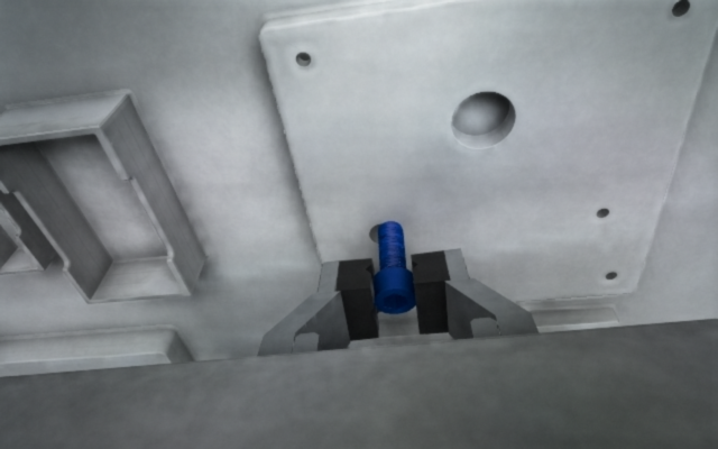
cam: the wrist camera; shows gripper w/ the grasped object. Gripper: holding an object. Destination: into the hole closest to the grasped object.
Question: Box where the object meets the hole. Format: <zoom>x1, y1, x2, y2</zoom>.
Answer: <zoom>330, 180, 460, 310</zoom>
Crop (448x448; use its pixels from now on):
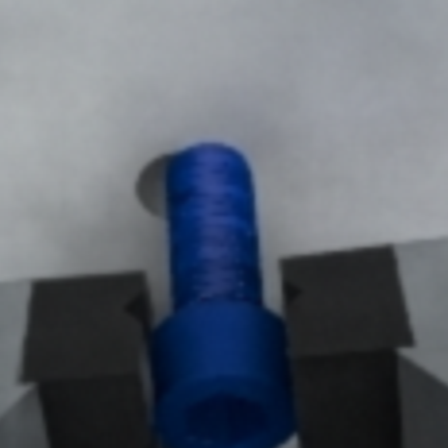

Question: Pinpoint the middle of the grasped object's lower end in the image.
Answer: [208, 173]

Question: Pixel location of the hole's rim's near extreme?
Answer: [182, 153]

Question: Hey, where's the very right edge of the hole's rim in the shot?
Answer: [229, 188]

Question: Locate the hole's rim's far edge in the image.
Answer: [184, 223]

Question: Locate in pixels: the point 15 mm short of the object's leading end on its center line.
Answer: [217, 297]

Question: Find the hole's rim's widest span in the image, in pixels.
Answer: 92

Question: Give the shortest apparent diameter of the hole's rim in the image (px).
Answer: 69

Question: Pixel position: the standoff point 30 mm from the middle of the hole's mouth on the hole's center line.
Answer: [185, 428]

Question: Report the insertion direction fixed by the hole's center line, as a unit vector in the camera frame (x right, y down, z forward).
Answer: [0.03, -0.64, 0.76]

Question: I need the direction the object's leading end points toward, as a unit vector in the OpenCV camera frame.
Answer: [-0.01, -0.71, 0.70]

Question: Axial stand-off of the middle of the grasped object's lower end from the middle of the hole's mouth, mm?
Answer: 2.3 mm

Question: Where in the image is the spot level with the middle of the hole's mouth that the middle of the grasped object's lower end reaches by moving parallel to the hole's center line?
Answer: [208, 157]

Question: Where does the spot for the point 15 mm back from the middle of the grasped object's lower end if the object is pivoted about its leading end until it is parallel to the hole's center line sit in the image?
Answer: [212, 285]

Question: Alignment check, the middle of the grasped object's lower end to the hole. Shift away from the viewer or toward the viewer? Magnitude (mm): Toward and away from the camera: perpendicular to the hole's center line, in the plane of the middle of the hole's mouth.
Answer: 4.0 mm away

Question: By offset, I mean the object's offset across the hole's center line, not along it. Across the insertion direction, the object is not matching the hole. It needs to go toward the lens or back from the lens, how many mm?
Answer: Back from the lens, 4.0 mm.

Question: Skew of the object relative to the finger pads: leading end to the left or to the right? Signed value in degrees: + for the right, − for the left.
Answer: 0.0

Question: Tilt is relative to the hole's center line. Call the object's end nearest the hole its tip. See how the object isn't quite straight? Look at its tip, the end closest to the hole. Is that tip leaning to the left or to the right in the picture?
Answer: Left

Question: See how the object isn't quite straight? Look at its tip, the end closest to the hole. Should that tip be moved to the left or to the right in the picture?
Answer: Right

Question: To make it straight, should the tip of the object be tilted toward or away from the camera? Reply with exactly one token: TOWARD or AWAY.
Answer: AWAY

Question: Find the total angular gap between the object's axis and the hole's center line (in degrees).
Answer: 5.8
